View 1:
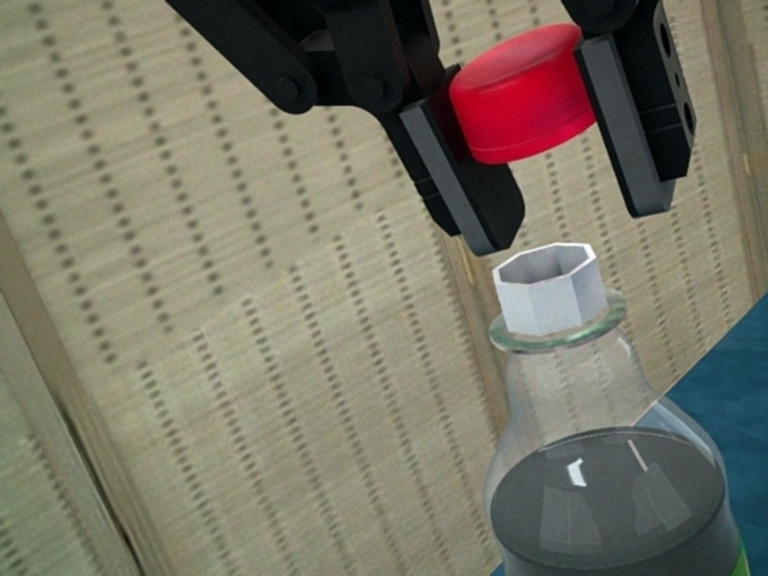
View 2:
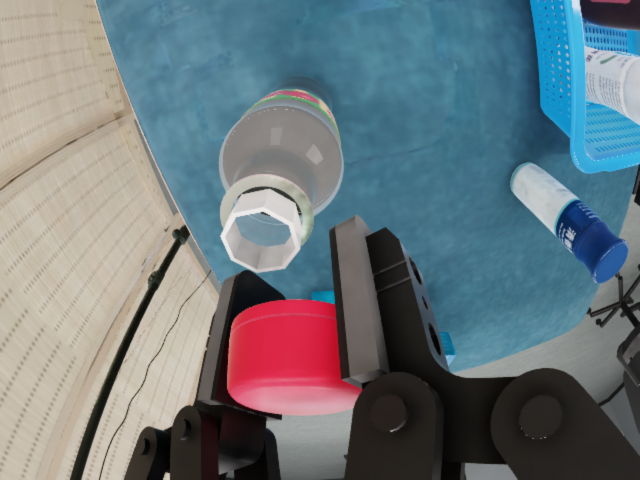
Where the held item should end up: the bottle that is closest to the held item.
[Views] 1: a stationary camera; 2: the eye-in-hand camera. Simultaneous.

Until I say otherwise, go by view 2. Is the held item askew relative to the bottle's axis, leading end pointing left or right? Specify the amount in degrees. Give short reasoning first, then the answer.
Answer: Leading end at (299, 335)
10 mm back along its center line: (299, 376)
If it were straight, that would be at (298, 373)
The difference has a component of 2.3 px right
At about 4.82 px/mm, that's 2.3 / 4.82 = 0.5 mm
Its rear end leans asin(0.5 / 10) = 3° that way, so its leading end points left
So: Left, 3°
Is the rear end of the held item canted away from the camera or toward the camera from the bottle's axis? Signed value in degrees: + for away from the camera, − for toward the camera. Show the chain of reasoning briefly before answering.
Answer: Leading end at (299, 335)
10 mm back along its center line: (299, 376)
If it were straight, that would be at (298, 373)
The difference has a component of 4.4 px away from the camera
At about 2.37 px/mm, that's 4.4 / 2.37 = 1.9 mm
Its rear end leans asin(1.9 / 10) = 11° that way, so its leading end points toward the camera
So: +11
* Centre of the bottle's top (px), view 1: (542, 263)
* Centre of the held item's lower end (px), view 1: (541, 124)
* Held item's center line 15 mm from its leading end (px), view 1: (514, 59)
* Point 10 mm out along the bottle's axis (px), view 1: (532, 224)
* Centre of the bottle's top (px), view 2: (259, 242)
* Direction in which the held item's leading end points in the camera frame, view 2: [-0.02, -0.72, 0.69]
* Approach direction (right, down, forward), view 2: [-0.01, -0.58, 0.82]
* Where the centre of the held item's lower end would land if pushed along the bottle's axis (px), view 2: (304, 245)
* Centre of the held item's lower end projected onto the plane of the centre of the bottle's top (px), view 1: (579, 274)
